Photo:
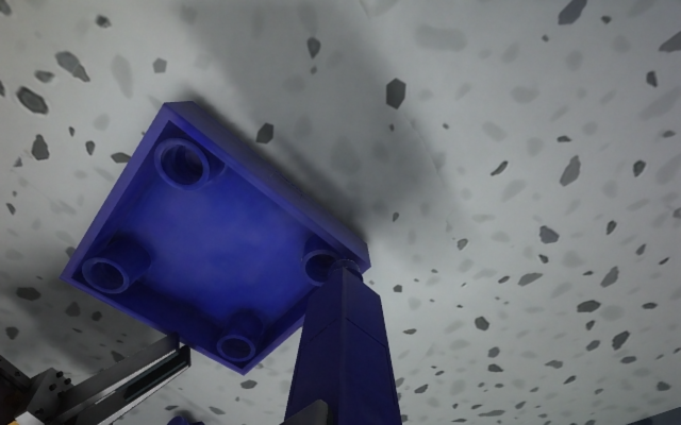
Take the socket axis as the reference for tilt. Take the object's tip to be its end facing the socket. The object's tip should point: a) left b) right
a
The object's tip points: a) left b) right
b
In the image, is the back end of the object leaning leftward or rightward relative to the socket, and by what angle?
Leftward, 2°
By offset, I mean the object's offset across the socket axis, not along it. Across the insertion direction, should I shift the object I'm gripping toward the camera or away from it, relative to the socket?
I should shift it away from the camera.
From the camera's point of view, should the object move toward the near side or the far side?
Toward the far side.
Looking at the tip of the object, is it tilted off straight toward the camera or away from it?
Away
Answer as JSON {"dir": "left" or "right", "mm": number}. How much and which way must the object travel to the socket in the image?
{"dir": "left", "mm": 15.6}
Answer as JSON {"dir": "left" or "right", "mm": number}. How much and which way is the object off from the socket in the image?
{"dir": "right", "mm": 15.6}
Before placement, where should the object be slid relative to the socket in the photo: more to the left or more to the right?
It should be slid more to the left.
